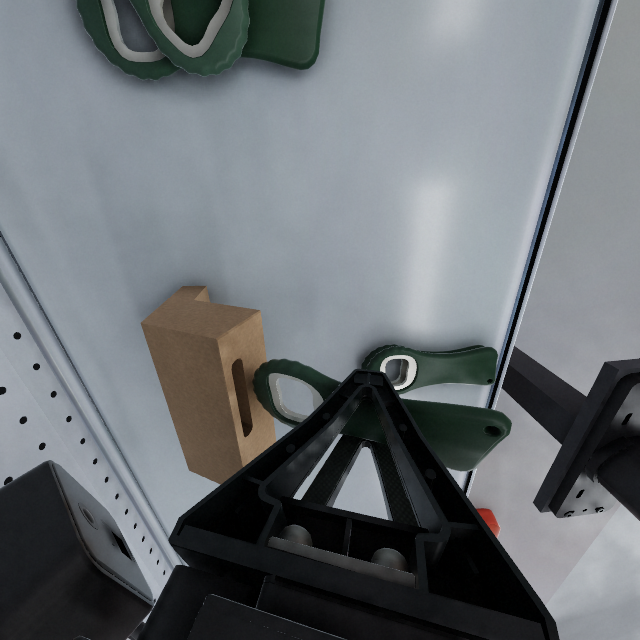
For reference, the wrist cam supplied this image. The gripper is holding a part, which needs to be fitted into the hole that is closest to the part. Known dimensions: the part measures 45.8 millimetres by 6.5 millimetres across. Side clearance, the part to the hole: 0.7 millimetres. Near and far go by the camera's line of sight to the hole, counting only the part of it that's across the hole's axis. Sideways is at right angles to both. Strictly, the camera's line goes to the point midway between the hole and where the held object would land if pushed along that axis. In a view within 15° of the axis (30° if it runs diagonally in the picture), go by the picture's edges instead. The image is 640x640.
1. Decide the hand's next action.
Turn the part 8° clockwise, as seen from its rear end. Shift the part 0.0073 m toward the bottom of the picture and 0.0034 m toward the viewer. Then guide it straight in.

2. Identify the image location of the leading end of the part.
(254, 387)

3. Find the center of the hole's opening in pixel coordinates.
(243, 399)

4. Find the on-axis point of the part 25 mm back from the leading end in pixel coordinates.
(297, 397)

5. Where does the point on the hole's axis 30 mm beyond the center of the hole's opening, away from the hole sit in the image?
(296, 415)

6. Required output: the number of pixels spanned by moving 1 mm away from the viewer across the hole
1.1

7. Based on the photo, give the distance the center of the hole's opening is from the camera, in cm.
14.6 cm

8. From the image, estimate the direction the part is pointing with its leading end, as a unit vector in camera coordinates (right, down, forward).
[-0.93, -0.11, 0.36]

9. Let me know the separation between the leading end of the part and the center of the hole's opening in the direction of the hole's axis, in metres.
0.0020

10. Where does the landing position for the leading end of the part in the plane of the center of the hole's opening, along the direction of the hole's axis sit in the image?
(251, 386)

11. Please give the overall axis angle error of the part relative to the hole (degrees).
2
